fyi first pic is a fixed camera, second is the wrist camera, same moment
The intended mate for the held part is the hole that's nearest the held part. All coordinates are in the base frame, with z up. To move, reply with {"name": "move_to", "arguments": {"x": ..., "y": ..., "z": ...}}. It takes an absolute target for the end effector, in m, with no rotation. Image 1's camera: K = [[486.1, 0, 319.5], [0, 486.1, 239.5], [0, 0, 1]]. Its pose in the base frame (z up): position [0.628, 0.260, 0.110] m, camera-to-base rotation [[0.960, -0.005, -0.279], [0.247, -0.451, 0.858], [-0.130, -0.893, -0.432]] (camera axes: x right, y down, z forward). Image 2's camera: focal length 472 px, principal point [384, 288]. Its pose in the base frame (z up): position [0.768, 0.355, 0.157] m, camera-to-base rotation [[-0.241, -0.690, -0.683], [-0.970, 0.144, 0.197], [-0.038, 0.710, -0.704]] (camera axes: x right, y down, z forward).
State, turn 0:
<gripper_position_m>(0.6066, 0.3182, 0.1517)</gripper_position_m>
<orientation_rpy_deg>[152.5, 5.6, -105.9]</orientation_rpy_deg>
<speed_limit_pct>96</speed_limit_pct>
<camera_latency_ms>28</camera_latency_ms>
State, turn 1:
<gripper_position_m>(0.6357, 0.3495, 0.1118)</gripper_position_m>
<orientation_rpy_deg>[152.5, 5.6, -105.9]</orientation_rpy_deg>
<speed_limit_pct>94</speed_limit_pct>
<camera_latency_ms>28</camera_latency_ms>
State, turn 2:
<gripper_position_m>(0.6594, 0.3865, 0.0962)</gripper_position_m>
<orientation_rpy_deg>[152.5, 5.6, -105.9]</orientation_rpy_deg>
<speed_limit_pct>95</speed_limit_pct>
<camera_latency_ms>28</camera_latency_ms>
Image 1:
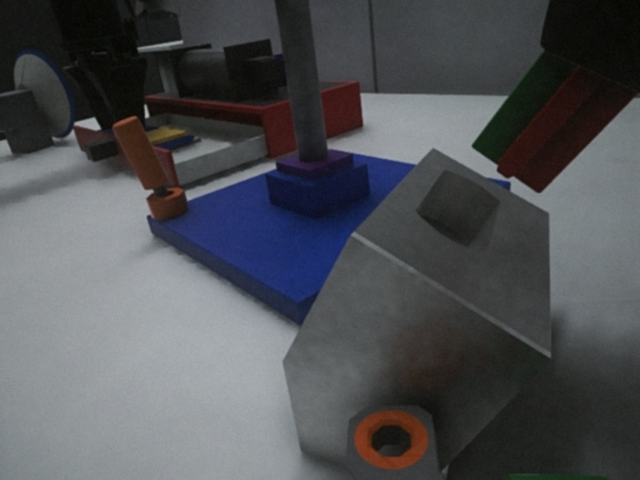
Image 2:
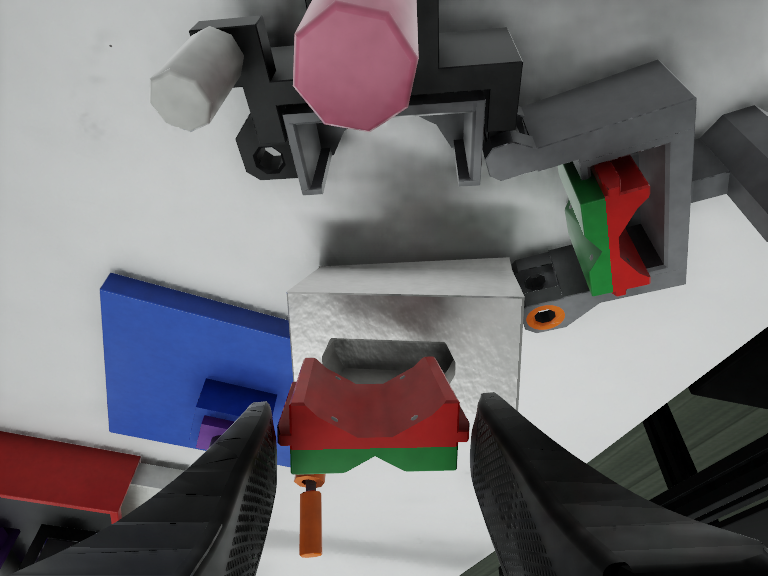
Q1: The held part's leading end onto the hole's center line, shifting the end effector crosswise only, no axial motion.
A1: {"name": "move_to", "arguments": {"x": 0.6562, "y": 0.3849, "z": 0.0981}}

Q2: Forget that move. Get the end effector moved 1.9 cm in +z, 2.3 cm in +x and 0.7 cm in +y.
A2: {"name": "move_to", "arguments": {"x": 0.6824, "y": 0.3935, "z": 0.1152}}

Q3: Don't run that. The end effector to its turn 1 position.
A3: {"name": "move_to", "arguments": {"x": 0.6357, "y": 0.3495, "z": 0.1118}}

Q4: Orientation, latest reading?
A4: [152.5, 5.6, -105.9]
